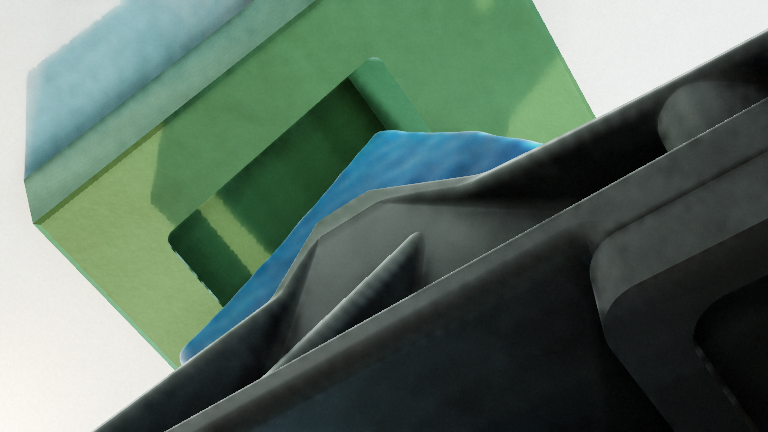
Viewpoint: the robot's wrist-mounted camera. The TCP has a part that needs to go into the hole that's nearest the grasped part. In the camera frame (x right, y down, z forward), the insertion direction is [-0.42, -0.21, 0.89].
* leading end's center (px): (378,338)
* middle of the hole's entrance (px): (355,248)
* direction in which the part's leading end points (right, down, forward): [-0.47, -0.09, 0.88]
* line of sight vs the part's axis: 31°
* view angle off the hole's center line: 27°
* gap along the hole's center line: 35 mm
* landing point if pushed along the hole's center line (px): (316,287)
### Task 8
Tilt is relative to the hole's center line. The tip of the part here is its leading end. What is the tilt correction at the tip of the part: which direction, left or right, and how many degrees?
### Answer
Right, 4°
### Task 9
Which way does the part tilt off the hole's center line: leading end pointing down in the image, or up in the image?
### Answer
down
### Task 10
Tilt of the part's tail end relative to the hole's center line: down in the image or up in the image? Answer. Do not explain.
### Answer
up
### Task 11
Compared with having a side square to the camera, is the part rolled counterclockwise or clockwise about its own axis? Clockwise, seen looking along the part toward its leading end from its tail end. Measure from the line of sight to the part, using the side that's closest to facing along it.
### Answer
clockwise
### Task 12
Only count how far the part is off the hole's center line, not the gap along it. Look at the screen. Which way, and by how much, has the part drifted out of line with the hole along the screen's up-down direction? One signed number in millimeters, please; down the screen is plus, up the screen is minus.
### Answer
+8 mm
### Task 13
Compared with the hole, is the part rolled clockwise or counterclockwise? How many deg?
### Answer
counterclockwise, 3°
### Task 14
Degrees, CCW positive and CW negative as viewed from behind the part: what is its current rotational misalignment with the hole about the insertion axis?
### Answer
3°
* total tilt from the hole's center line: 7°
